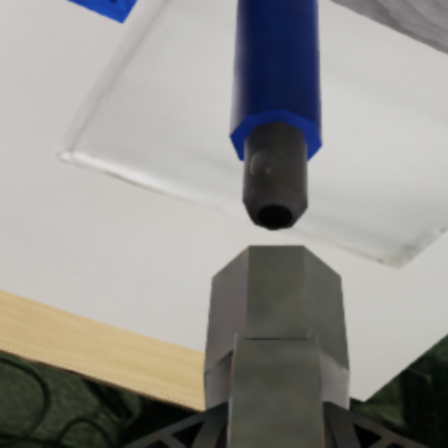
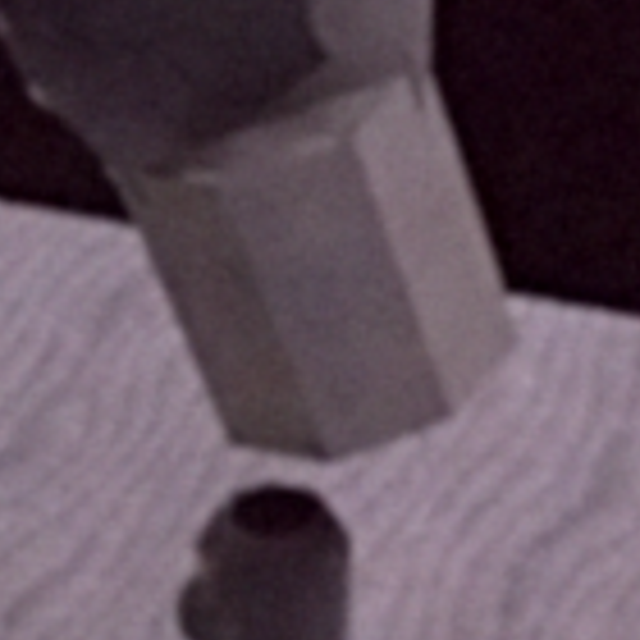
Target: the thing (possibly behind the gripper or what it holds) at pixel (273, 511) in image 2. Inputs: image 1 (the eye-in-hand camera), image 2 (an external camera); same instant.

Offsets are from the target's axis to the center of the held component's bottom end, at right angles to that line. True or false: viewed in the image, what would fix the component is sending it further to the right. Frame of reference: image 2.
False

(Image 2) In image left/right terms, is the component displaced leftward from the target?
No

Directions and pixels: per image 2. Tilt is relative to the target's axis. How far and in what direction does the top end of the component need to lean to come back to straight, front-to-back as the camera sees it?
2° away from the camera

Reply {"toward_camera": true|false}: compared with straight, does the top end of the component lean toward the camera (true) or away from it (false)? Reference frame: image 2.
{"toward_camera": true}

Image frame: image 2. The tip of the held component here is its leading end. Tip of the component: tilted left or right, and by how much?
Right by 17°

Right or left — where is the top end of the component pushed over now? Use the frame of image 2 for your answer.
It is pushed over to the left.

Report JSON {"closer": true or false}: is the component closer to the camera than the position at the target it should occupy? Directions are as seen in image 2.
{"closer": false}

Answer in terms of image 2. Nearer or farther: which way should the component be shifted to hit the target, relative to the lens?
Nearer

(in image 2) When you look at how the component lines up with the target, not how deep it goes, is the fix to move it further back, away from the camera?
No
